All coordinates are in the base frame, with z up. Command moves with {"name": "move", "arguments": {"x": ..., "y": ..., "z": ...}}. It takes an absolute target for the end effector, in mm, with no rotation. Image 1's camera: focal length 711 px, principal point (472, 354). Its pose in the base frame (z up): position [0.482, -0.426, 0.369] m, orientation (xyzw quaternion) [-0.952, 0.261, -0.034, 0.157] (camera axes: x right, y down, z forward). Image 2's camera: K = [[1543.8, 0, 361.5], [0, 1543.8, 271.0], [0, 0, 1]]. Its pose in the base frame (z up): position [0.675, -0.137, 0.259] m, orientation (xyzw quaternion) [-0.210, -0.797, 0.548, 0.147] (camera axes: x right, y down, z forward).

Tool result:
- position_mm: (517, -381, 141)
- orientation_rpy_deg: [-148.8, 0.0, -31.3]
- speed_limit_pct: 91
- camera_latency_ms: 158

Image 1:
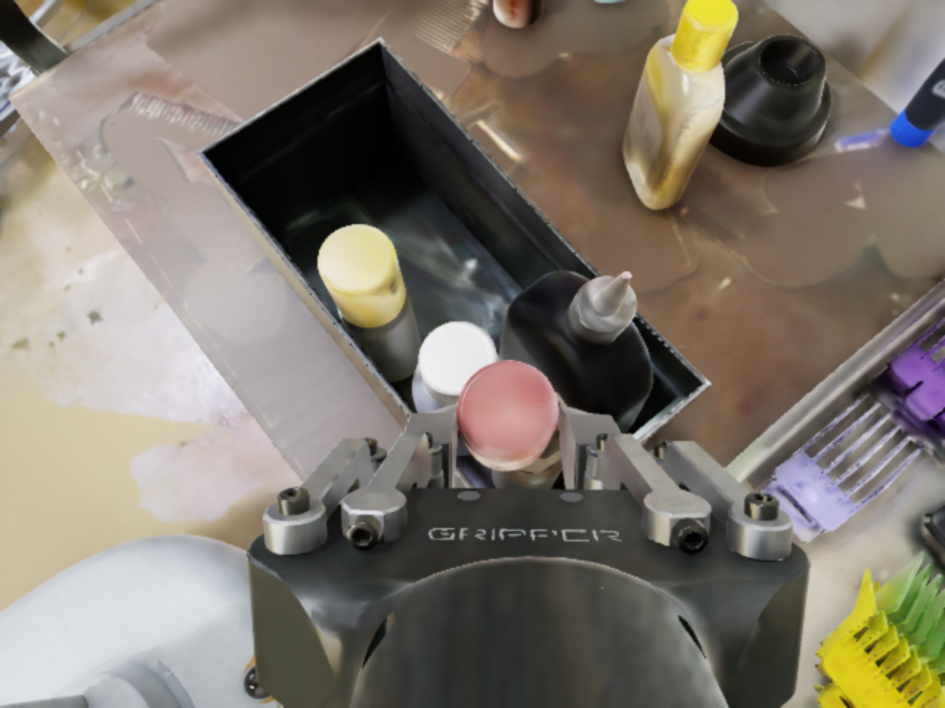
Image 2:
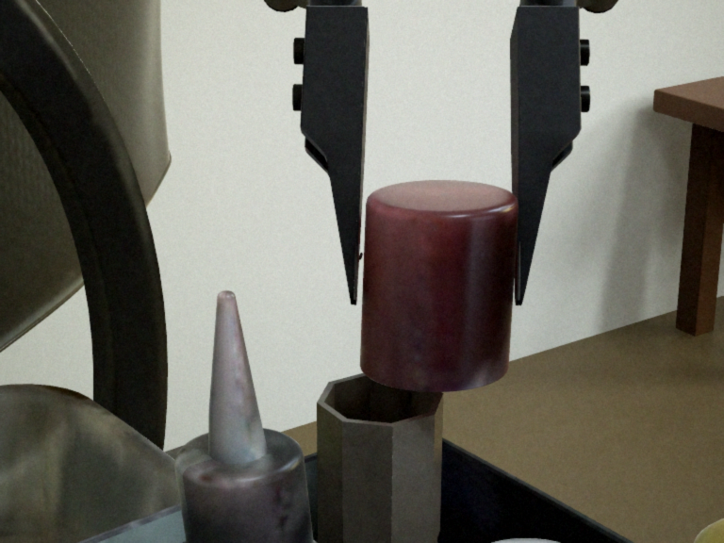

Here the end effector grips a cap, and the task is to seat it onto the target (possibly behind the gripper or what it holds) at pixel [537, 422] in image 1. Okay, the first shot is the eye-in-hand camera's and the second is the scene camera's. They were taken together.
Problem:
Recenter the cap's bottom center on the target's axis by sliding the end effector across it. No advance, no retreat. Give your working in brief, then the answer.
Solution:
Now at (517, -381, 141)
Move by (11, -3, 0)
x: 517 + 11 = 528
y: -381 - 3 = -384
z: 141 + 0 = 141
Final answer: {"name": "move", "arguments": {"x": 528, "y": -384, "z": 141}}

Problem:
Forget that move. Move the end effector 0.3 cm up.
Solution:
{"name": "move", "arguments": {"x": 517, "y": -381, "z": 144}}
